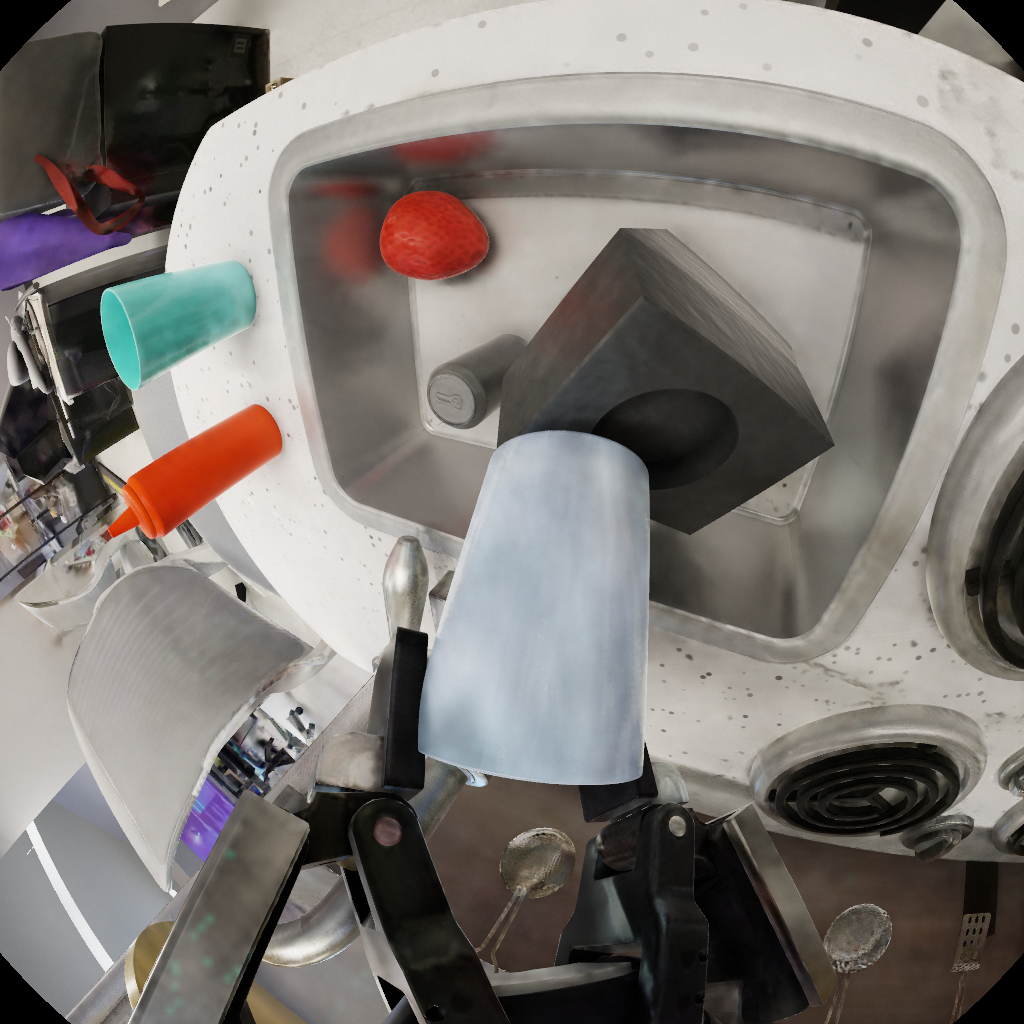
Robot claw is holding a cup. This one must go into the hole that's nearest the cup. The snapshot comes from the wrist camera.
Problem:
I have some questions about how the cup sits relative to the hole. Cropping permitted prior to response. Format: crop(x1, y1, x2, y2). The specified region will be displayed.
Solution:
crop(310, 290, 890, 870)
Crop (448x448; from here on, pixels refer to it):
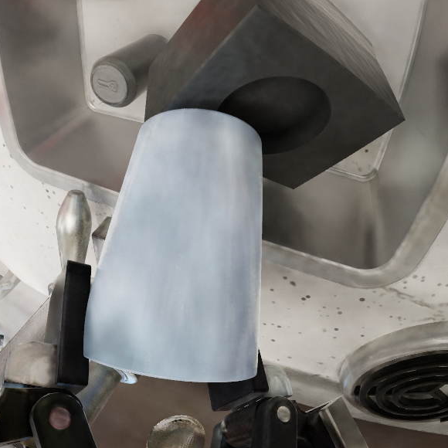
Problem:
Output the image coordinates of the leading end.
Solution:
(200, 140)
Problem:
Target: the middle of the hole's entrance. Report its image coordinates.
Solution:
(274, 120)
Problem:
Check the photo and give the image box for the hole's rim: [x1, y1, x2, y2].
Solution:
[215, 76, 330, 154]
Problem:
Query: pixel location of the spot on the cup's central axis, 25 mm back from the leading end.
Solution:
(191, 219)
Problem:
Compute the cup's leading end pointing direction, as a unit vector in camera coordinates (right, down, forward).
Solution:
[0.15, -0.92, 0.37]
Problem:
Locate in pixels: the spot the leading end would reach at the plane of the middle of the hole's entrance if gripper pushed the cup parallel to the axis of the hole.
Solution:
(199, 108)
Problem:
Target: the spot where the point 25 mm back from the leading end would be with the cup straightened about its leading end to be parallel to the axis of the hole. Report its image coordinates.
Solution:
(201, 214)
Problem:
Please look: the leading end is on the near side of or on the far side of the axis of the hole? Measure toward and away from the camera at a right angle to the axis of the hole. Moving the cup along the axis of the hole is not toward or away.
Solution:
near side
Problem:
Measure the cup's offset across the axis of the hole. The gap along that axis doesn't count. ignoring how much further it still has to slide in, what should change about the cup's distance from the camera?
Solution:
make it farther
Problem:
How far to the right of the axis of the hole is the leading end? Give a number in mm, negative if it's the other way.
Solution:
-24.6
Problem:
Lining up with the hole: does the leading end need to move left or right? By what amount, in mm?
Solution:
24.6 mm right
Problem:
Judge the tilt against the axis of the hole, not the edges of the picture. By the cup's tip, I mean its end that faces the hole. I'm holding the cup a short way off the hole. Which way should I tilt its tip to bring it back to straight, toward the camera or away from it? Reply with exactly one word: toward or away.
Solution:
away
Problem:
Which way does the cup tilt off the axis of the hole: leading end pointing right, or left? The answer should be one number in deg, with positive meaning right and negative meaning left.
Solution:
8
